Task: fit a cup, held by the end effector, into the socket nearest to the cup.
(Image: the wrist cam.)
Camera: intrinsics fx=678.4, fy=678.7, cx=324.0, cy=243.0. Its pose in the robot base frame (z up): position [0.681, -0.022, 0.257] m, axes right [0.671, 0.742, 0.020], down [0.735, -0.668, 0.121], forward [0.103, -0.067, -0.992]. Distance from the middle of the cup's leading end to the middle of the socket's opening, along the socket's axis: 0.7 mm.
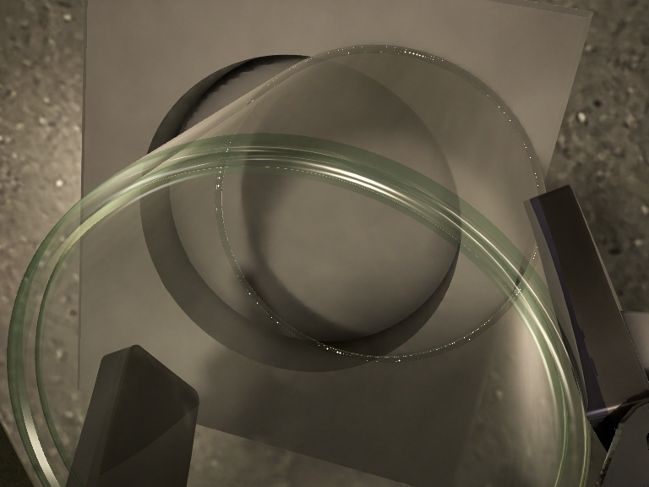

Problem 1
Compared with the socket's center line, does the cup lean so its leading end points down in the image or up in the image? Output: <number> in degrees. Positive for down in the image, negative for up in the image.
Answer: -0.9

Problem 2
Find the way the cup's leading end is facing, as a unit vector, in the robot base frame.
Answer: [-0.02, 0.33, -0.94]

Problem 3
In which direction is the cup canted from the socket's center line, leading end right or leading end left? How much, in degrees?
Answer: left, 1.2 degrees

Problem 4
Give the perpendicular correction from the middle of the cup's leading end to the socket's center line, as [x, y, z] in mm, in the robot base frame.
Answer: [-11.1, -17.5, -6.2]

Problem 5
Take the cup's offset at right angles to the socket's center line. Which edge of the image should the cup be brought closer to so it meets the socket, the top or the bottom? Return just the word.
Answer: bottom

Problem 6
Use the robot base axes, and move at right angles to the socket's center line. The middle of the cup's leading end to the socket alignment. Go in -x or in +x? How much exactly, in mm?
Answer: -x, 11 mm
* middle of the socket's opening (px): (292, 226)
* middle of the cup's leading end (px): (373, 215)
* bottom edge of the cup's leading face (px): (370, 358)
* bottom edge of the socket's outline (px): (294, 371)
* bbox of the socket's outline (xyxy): [139, 55, 460, 372]
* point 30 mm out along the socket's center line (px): (254, 269)
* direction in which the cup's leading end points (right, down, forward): [0.21, -0.35, 0.91]
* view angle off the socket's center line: 24.5 degrees
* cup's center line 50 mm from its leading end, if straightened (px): (328, 298)
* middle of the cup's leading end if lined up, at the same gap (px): (291, 227)
